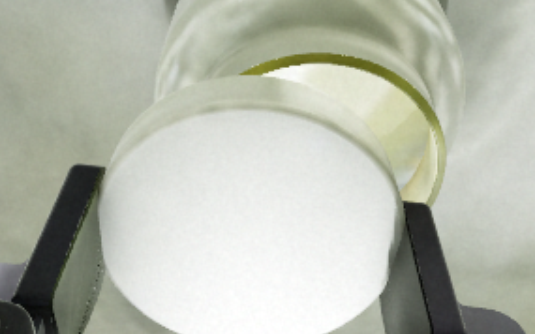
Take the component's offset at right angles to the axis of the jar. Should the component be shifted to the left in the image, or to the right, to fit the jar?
It should be shifted to the right.
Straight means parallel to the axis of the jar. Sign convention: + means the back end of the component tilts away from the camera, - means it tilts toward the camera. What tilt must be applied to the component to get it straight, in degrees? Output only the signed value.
+4.4
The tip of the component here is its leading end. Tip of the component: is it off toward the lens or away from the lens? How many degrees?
Away from the lens, 4.4°
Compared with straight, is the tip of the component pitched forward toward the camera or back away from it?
The tip is pitched back away from the camera.
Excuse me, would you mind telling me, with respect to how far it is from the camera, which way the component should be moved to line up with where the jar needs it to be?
Nearer the camera
